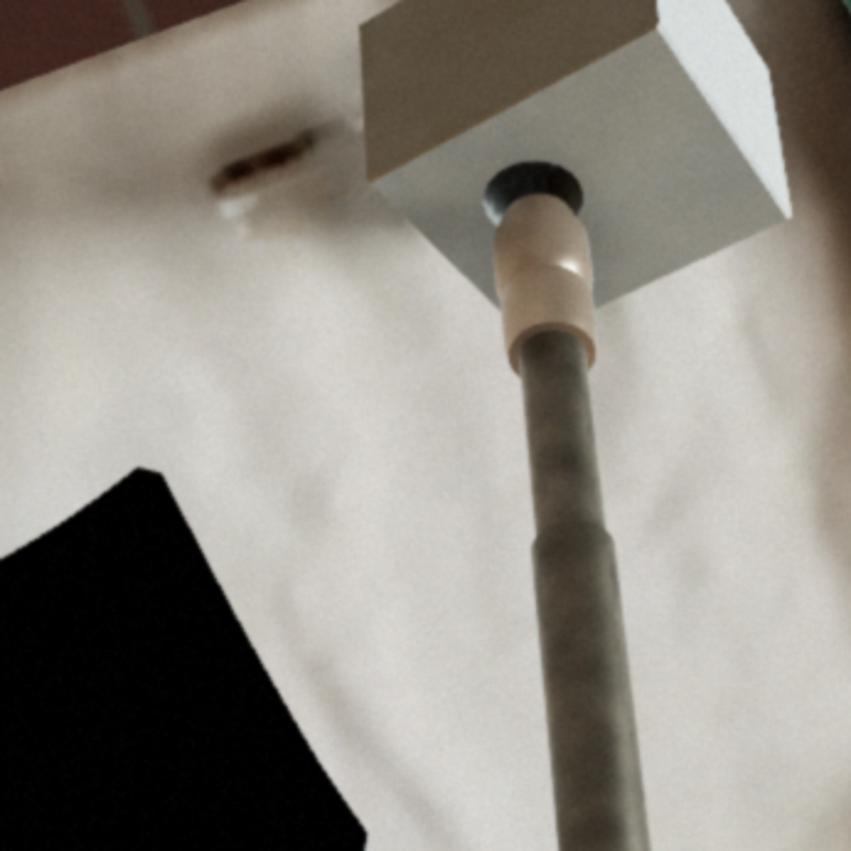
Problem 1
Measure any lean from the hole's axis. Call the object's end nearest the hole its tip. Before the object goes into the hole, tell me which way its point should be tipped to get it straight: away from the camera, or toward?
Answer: Toward
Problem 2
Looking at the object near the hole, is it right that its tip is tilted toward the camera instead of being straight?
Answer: No
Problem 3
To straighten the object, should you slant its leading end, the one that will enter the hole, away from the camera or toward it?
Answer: toward
